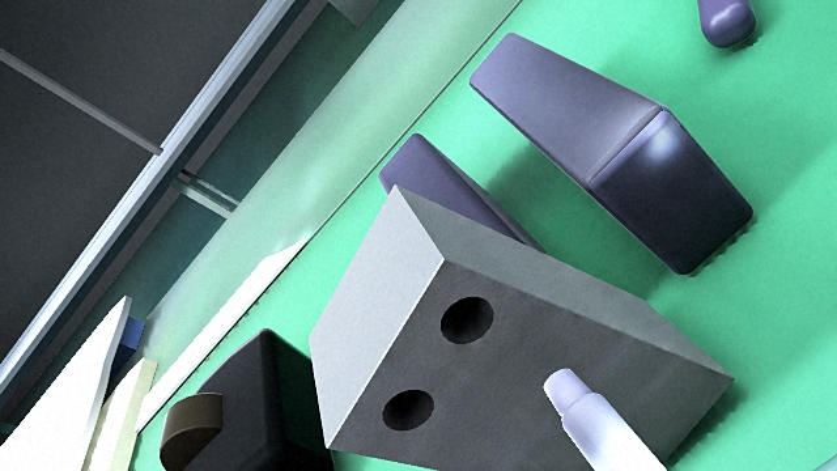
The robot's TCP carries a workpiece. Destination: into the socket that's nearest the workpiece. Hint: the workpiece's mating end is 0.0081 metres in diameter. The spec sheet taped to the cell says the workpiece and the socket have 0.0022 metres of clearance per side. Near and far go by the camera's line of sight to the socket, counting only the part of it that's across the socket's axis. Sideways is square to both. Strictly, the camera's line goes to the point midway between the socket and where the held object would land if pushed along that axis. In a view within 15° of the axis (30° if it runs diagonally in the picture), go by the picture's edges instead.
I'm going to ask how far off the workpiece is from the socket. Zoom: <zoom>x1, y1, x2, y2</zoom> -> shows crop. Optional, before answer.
<zoom>360, 81, 750, 471</zoom>
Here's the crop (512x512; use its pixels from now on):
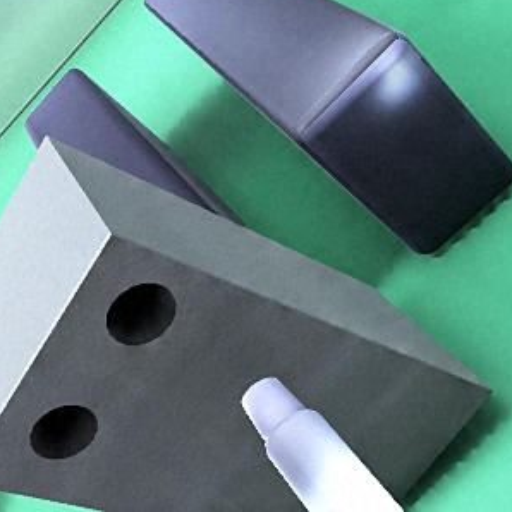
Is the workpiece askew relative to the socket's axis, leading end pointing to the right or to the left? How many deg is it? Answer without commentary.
3° left
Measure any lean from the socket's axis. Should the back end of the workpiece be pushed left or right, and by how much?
Left, 3°
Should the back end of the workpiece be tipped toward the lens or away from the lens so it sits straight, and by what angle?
Toward the lens, 10°
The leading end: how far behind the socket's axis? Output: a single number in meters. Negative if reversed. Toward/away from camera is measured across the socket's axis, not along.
-0.0039
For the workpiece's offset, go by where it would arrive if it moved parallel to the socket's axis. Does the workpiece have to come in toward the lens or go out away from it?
out
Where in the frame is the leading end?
(260, 393)
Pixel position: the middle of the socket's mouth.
(141, 314)
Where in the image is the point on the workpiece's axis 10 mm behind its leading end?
(310, 456)
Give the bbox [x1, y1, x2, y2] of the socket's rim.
[106, 283, 175, 345]
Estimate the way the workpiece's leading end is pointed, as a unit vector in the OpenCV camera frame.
[-0.39, -0.52, 0.76]
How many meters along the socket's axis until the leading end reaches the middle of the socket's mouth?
0.0295 m
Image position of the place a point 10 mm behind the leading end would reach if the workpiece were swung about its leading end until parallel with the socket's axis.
(303, 451)
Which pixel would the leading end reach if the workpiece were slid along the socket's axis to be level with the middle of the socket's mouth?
(171, 272)
